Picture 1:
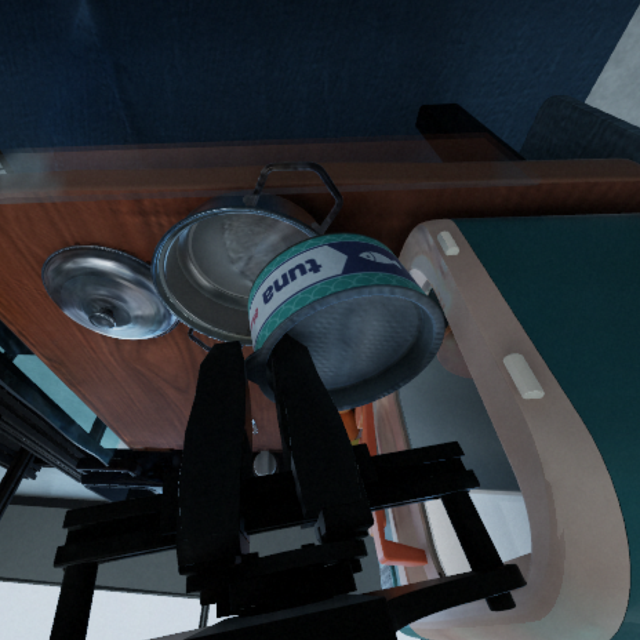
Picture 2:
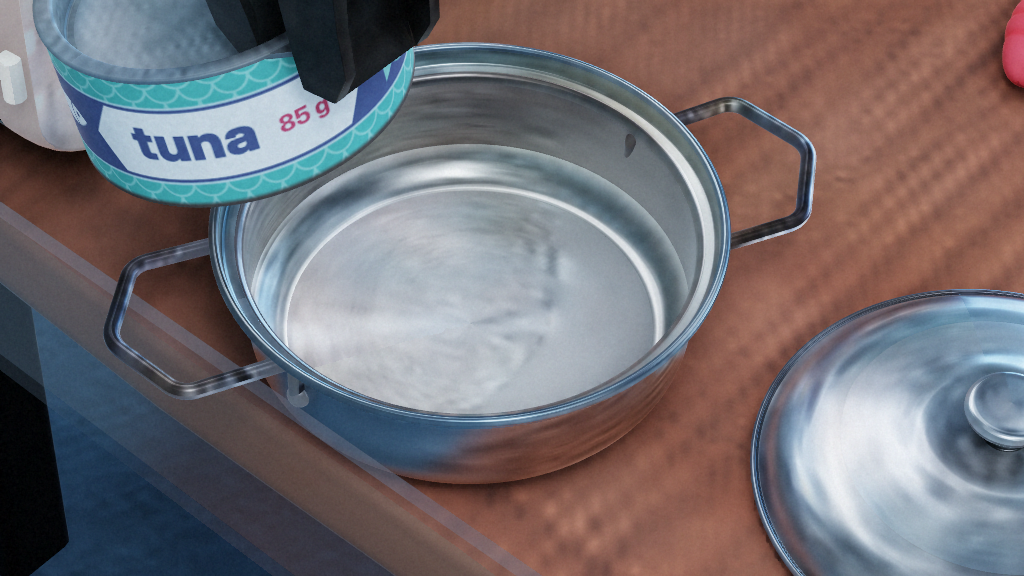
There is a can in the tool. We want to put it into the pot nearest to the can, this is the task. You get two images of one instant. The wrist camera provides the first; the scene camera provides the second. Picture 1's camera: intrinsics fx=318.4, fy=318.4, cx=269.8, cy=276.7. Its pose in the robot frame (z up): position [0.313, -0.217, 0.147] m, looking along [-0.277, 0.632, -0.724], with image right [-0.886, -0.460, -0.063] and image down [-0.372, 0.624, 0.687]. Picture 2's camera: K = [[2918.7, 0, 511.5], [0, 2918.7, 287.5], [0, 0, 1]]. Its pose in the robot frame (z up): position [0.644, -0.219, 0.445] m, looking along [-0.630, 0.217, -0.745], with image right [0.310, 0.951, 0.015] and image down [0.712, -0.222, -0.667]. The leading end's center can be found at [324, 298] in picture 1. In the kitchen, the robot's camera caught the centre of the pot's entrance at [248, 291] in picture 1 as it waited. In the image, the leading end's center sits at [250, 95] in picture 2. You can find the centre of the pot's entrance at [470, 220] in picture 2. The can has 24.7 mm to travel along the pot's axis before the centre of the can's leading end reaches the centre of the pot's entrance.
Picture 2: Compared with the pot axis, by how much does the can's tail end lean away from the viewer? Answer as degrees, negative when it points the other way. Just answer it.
5.9
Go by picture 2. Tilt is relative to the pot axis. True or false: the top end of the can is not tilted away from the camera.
False
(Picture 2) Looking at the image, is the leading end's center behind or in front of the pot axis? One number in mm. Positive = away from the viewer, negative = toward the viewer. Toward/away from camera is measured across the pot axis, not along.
11.1
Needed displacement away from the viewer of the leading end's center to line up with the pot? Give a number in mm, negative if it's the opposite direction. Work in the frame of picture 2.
-11.1
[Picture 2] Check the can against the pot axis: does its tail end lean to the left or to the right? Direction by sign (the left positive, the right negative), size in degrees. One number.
12.4
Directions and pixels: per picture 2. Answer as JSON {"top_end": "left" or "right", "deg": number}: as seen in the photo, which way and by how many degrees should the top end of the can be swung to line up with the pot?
{"top_end": "right", "deg": 12.4}
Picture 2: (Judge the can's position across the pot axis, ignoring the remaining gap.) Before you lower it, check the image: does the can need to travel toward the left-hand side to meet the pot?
No
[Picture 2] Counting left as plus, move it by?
-41.3 mm
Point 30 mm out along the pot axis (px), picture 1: [240, 337]
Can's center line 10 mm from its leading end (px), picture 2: [236, 55]
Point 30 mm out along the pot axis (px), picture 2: [470, 110]
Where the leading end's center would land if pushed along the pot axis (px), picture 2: [256, 186]
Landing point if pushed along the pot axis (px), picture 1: [321, 260]
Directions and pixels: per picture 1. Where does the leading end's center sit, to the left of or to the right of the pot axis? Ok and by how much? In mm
35.7 mm right
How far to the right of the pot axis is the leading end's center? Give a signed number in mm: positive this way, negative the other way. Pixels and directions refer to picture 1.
35.7
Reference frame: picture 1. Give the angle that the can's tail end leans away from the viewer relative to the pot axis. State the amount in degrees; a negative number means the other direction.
-5.5
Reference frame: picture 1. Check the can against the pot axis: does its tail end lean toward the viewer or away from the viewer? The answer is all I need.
Toward
